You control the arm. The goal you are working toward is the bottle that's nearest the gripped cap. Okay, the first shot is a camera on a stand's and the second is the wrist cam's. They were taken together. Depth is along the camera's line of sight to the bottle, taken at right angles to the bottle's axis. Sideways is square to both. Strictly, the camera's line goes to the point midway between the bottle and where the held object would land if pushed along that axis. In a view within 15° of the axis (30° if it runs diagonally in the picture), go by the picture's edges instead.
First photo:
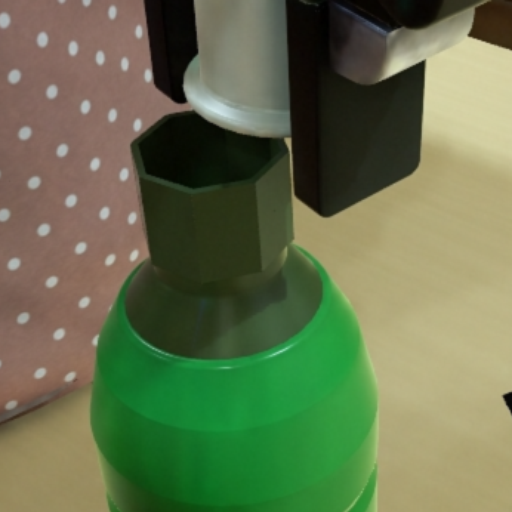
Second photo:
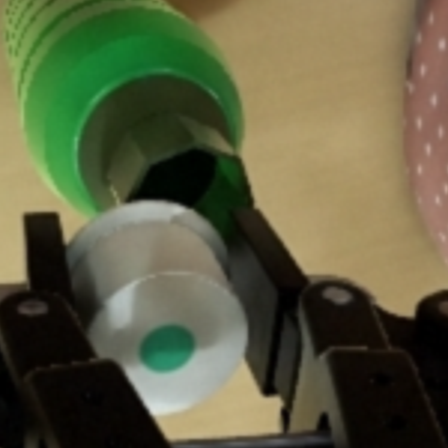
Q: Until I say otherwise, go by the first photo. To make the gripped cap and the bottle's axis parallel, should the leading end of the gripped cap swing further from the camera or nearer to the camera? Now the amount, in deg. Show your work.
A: If it were straight, the gripped cap would be seen about 60° from end-on
It's seen about 61° from end-on
Its rear end leans 61 - 60 = 1° further from the camera, so its leading end points nearer to the camera
=> Further, 1°
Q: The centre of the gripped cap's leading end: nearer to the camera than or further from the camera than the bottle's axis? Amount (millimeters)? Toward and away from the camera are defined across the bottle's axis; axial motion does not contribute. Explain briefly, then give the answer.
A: The first photo: leading end at (290, 83), bottle at (210, 146)
The second photo: leading end at (141, 282), bottle at (189, 207)
Let g be the gap along the axis, d the offset away from the first photo's camera, and s the offset to the right in the first photo
s ≈ 14.9 mm
In the first photo it looks 9.2 mm out along the axis: 0.85 g + 0.53 d - 0.02 s = 9.2
In the second photo it looks 7.4 mm out along the axis: 0.47 g + 0.81 d + 0.34 s = 7.4
Solving: g = 14.7 mm, d = -5.6 mm
=> Nearer, 5.6 mm
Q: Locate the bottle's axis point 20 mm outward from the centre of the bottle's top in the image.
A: (199, 45)
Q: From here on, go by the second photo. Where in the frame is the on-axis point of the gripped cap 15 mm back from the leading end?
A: (157, 323)
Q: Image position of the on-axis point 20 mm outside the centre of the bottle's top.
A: (216, 249)
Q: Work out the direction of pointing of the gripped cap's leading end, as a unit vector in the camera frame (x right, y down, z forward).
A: [-0.06, -0.38, 0.92]
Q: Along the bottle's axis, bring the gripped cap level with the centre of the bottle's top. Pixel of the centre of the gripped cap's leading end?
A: (127, 249)
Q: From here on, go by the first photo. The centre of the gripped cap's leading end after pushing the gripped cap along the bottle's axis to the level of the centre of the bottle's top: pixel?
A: (294, 157)
